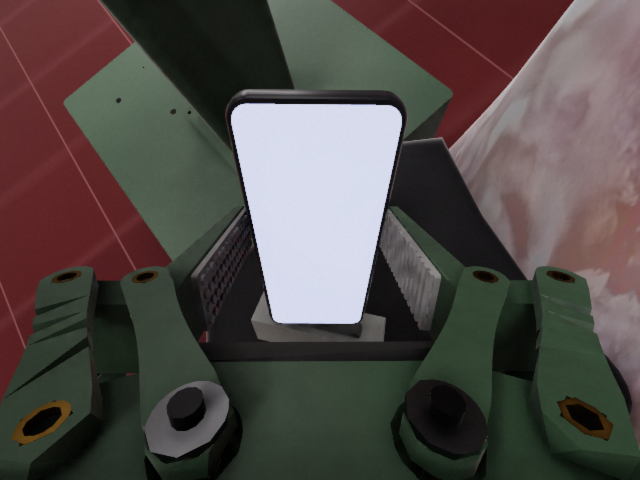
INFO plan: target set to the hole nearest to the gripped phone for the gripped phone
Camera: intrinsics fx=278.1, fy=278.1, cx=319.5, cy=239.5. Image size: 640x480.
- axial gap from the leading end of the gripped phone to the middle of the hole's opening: 8.3 mm
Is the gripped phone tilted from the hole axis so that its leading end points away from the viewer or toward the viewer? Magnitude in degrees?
toward, 3°
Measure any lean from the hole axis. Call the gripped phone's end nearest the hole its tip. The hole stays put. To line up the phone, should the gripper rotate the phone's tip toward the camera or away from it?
Rotate the tip 3° away from the camera.
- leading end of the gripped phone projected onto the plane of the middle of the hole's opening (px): [316, 325]
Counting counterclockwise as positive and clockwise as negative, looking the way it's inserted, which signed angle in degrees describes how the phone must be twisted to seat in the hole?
-13°
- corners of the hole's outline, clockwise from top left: [275, 303], [363, 323], [360, 339], [269, 317]
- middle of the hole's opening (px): [315, 320]
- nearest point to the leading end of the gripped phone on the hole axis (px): [315, 315]
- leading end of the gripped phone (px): [316, 320]
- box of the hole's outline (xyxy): [269, 303, 363, 339]
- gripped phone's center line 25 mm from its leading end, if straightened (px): [316, 303]
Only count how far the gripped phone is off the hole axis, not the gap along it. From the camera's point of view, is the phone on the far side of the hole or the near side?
The near side
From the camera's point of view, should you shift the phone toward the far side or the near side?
The far side
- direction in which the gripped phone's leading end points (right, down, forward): [-0.01, 0.72, 0.70]
